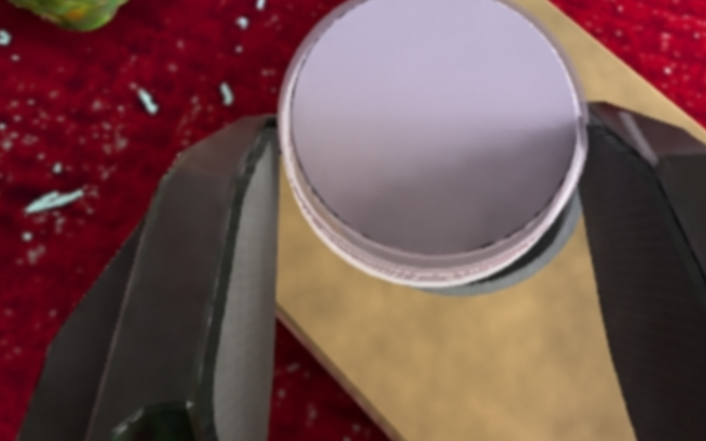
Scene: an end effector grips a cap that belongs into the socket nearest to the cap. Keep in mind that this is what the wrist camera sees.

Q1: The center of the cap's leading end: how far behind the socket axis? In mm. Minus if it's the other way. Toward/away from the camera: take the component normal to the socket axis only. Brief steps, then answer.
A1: Leading end at (428, 148), socket at (456, 166)
Gap along the axis ≈ 28.2 mm
Pushed straight in, it lands at (420, 212)
Its miss has a component of 51.3 px toward the viewer
Scale that way ≈ 5.55 px/mm
Offset = 51.3 / 5.55 = 9.2 mm
Final answer: -9.2
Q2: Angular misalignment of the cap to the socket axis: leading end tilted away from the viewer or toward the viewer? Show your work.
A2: Leading end at (428, 148)
10 mm back along its center line: (432, 122)
If it were straight, that would be at (431, 117)
The difference has a component of 4.0 px toward the viewer
At about 7.29 px/mm, that's 4.0 / 7.29 = 0.5 mm
Its tail end leans asin(0.5 / 10) = 3° that way, so its leading end points away from the viewer
Final answer: away
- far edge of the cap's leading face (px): (450, 24)
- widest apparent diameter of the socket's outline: 240 px
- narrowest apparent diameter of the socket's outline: 222 px
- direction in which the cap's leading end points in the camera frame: [-0.04, 0.34, 0.94]
